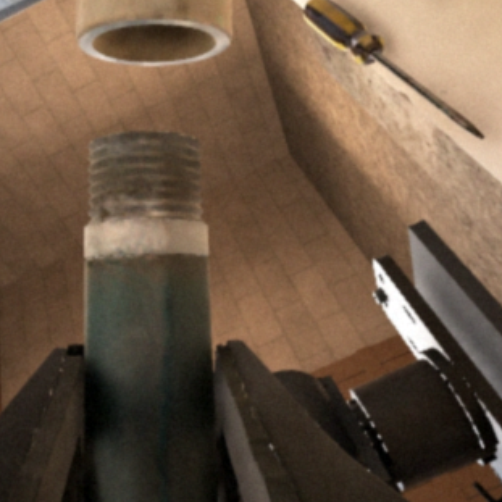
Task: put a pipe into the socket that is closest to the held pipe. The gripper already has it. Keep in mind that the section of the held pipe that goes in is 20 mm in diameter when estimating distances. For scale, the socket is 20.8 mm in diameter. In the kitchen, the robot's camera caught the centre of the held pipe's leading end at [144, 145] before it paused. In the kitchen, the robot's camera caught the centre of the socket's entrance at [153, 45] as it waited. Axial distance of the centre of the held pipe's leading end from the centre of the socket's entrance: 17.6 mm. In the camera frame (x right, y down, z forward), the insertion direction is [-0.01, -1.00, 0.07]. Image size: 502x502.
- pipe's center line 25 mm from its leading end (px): [147, 288]
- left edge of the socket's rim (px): [93, 45]
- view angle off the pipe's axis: 75.4°
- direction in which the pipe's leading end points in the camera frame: [-0.02, -0.98, 0.19]
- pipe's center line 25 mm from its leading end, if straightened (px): [145, 287]
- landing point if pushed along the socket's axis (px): [143, 48]
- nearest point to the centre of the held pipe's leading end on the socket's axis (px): [154, 144]

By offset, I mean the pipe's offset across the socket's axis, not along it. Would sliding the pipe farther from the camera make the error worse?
Yes

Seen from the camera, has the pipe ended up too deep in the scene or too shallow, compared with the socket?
Too deep

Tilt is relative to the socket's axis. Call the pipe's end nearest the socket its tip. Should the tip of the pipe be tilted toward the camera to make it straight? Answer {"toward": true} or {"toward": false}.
{"toward": true}

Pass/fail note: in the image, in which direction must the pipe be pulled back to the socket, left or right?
Right

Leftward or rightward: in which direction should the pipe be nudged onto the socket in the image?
Rightward

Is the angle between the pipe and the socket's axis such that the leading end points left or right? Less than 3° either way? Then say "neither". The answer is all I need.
neither
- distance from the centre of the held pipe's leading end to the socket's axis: 2.4 mm
